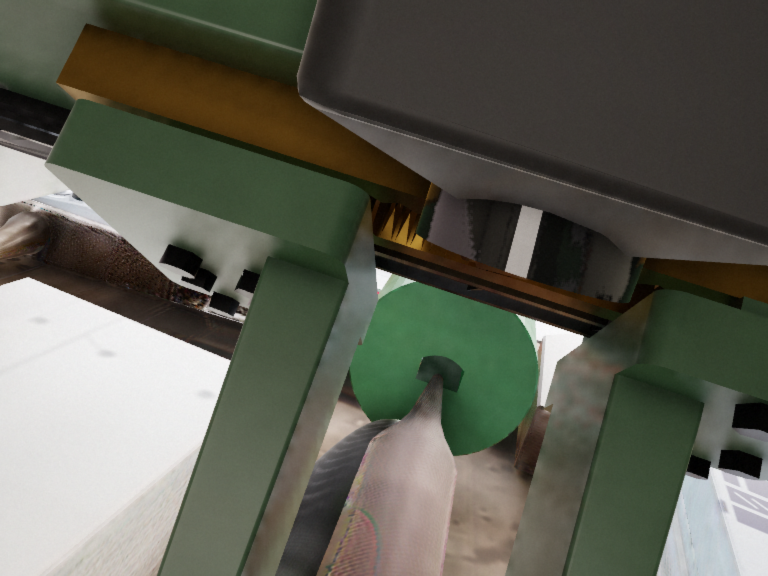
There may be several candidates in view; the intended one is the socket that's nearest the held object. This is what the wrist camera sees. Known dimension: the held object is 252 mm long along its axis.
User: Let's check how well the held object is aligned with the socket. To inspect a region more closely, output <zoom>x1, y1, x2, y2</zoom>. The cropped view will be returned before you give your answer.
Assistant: <zoom>390, 330, 490, 430</zoom>
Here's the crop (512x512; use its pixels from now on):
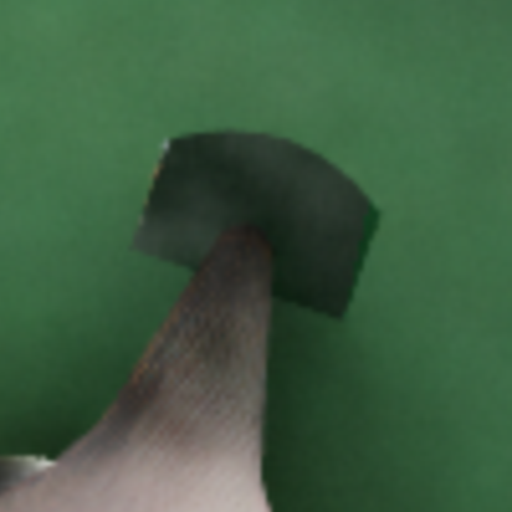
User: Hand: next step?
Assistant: It's lined up and straight, so guide it straight in.
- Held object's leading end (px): (247, 241)
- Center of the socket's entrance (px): (260, 212)
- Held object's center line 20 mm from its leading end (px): (205, 378)
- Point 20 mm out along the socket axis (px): (222, 348)
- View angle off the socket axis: 23°
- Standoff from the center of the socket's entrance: 1 mm
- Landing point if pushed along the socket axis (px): (249, 234)
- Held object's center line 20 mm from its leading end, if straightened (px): (207, 379)
